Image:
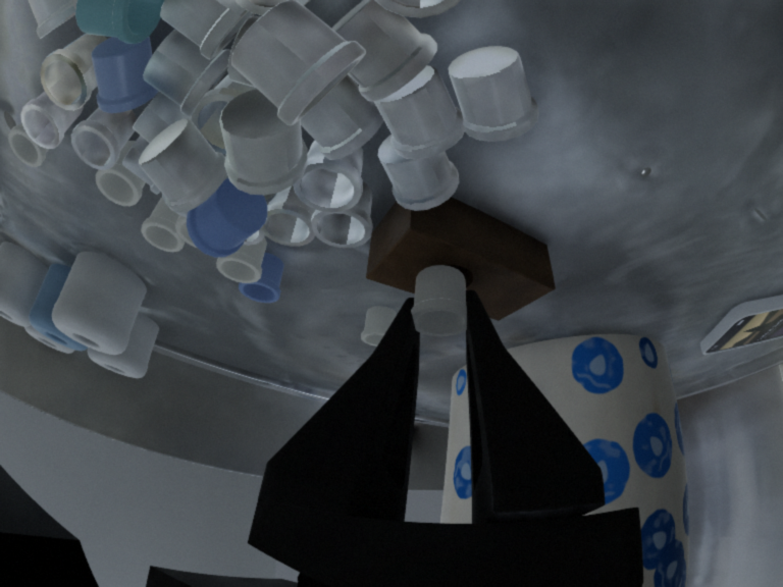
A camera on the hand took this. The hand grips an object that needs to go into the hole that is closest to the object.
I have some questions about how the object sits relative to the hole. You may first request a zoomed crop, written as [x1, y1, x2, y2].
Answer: [360, 210, 480, 330]
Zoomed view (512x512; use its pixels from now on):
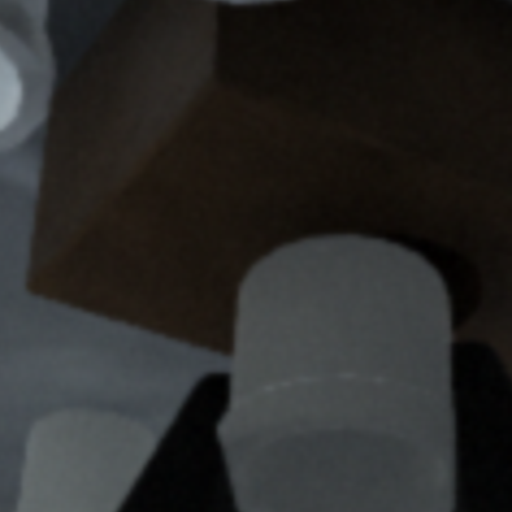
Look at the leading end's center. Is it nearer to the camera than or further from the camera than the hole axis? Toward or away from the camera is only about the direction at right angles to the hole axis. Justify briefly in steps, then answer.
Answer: Leading end at (343, 295), hole at (374, 294)
Gap along the axis ≈ 2.4 mm
Pushed straight in, it lands at (343, 269)
Its miss has a component of 24.8 px nearer to the camera
Scale that way ≈ 6.55 px/mm
Offset = 24.8 / 6.55 = 3.8 mm
=> nearer
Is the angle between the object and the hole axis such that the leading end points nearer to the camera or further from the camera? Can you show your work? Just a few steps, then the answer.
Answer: If it were straight, the object would be seen about 58° from end-on
It's seen about 55° from end-on
Its rear end leans 58 - 55 = 3° nearer to the camera, so its leading end points further from the camera
=> further
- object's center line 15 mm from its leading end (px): (342, 459)
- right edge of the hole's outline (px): (483, 293)
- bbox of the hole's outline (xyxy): [266, 232, 481, 348]
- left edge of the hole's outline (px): (264, 294)
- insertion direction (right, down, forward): [0.07, -0.87, 0.49]
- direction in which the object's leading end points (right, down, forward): [0.08, -0.84, 0.54]
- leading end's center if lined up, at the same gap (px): (374, 319)
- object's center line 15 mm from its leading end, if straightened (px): (341, 465)
